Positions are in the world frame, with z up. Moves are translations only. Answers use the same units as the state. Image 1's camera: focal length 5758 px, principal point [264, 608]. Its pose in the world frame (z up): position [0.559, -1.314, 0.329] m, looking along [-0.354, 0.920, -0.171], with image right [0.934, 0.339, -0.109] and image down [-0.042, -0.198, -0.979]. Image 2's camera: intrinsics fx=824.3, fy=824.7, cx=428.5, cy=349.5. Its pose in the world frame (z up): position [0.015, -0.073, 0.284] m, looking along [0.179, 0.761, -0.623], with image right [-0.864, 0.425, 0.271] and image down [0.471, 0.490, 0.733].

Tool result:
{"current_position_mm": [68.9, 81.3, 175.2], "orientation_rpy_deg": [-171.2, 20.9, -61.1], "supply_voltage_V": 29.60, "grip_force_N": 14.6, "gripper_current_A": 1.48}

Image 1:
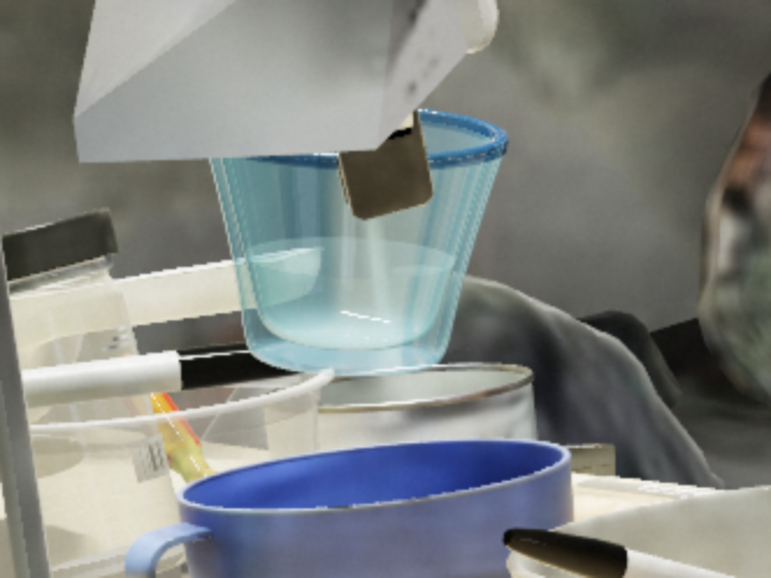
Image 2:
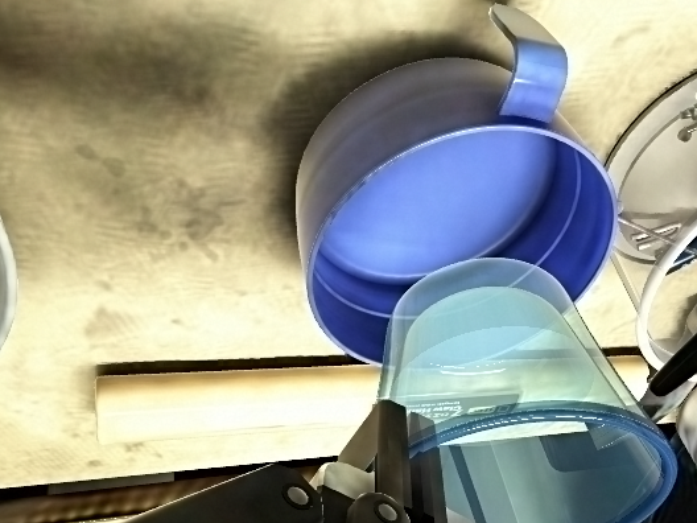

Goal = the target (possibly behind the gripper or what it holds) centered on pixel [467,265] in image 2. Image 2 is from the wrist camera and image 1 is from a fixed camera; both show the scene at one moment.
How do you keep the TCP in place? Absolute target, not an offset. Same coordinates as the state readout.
[68.9, 81.3, 175.2]
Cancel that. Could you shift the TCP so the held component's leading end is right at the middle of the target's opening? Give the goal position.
[67.5, 96.6, 141.3]
